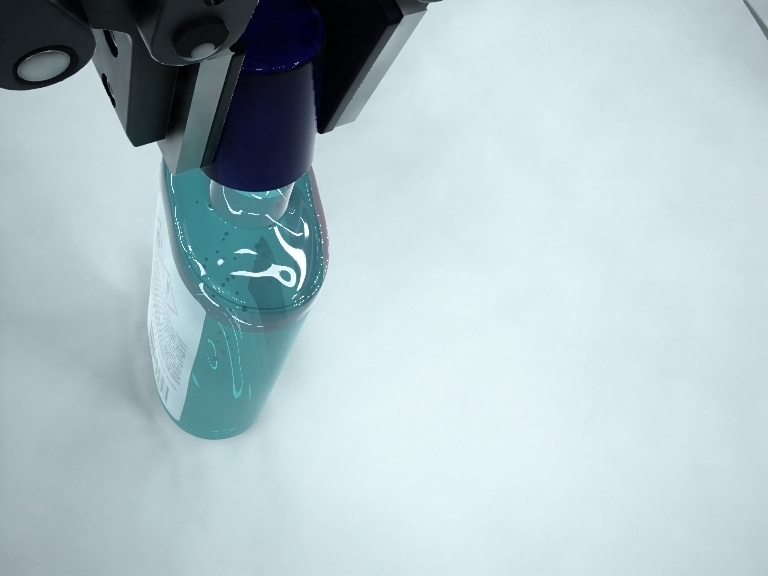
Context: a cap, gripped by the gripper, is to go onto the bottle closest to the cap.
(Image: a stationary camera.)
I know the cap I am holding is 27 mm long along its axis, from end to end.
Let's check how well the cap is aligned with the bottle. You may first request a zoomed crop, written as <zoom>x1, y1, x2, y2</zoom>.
<zoom>50, 0, 370, 320</zoom>
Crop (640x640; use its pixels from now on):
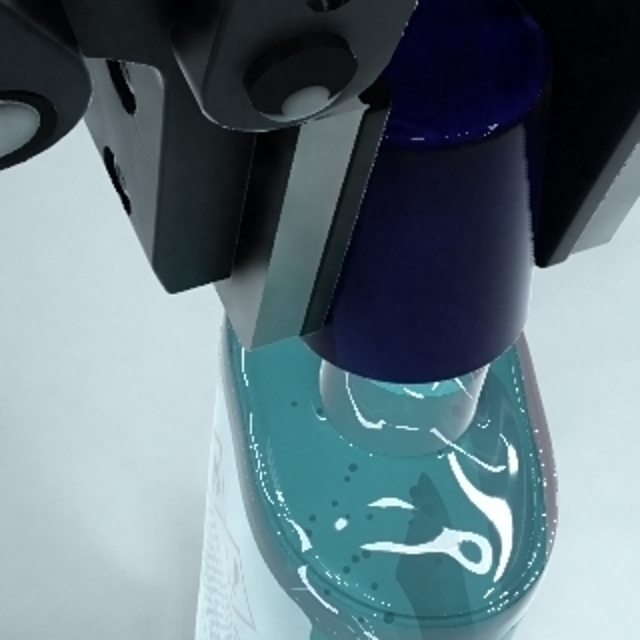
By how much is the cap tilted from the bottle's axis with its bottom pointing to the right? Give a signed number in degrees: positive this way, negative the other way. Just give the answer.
+9.6
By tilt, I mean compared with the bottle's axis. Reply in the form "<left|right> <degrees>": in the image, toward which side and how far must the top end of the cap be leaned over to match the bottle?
right 9.6
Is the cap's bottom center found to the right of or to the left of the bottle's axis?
left
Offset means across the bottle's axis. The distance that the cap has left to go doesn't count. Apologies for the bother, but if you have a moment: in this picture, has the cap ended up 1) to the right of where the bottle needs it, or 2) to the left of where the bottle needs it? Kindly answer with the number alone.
2
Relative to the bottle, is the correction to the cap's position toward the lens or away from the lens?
Toward the lens
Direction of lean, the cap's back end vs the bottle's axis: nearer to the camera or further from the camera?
further
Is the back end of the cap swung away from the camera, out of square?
Yes
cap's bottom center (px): (408, 295)
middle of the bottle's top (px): (398, 390)
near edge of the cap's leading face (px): (383, 384)
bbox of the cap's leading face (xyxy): [283, 211, 530, 386]
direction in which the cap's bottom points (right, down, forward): [-0.12, 0.58, 0.80]
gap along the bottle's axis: 12.4 mm
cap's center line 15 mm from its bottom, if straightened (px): (433, 189)
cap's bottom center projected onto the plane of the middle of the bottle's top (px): (390, 370)
